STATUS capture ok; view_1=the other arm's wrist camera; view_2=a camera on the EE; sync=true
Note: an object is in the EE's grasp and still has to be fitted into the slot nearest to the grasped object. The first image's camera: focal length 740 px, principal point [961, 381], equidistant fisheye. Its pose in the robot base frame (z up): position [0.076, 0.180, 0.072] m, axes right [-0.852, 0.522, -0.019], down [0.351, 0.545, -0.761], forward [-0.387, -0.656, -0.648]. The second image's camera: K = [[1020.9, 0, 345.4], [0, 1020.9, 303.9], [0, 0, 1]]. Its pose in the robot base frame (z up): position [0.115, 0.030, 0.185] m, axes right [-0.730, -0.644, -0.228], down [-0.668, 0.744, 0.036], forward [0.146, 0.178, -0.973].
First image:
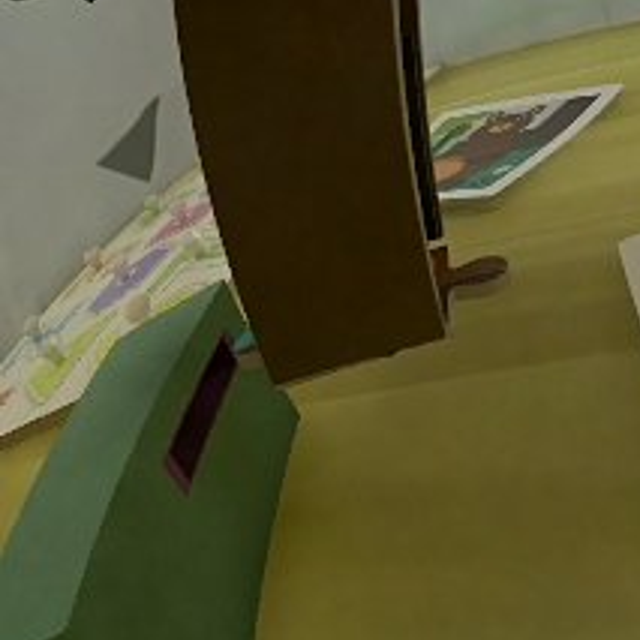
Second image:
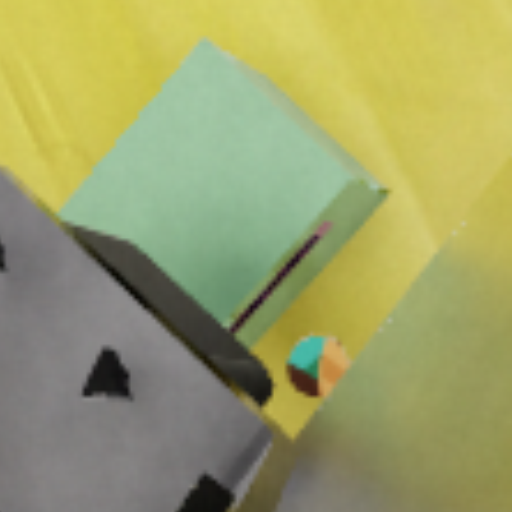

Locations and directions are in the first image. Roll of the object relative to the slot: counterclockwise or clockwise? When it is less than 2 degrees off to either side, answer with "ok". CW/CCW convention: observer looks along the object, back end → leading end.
ok
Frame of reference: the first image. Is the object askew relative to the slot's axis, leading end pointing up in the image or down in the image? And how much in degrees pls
Up, 6.2 degrees
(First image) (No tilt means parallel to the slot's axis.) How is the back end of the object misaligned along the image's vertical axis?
Tilted down
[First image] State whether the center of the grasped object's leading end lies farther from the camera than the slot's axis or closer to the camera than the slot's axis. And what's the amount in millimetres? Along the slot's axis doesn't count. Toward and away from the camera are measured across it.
Closer, 0.7 mm
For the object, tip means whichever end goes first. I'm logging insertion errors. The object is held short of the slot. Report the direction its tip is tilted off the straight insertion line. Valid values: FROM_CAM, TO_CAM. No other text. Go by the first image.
TO_CAM
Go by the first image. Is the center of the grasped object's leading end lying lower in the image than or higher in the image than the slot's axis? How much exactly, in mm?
Higher, 5.0 mm
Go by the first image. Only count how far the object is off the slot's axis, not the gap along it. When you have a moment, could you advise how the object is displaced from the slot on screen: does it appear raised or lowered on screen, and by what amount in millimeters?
Raised, 5.0 mm
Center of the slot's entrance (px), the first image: [205, 403]
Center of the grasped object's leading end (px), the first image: [236, 352]
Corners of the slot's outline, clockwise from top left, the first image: [222, 337], [237, 363], [189, 482], [168, 453]
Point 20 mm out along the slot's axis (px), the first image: [292, 360]
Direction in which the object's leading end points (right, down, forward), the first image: [-0.81, 0.26, -0.52]
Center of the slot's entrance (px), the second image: [253, 307]
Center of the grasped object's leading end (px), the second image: [294, 347]
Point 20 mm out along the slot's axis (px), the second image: [338, 392]
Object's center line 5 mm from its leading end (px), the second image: [319, 366]
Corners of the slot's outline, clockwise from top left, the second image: [312, 234], [321, 236], [197, 375], [184, 379]
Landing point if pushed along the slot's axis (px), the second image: [248, 303]
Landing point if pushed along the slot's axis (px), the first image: [193, 375]
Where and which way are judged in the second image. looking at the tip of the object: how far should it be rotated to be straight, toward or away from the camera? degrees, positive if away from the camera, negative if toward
+7.4°
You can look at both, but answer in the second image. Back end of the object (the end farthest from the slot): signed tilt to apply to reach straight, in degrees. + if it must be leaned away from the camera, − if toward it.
-7.4°
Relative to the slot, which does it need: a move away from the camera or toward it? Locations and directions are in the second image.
away
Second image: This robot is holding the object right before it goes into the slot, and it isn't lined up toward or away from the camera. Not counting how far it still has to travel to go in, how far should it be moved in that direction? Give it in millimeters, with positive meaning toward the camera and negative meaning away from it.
-5.1 mm
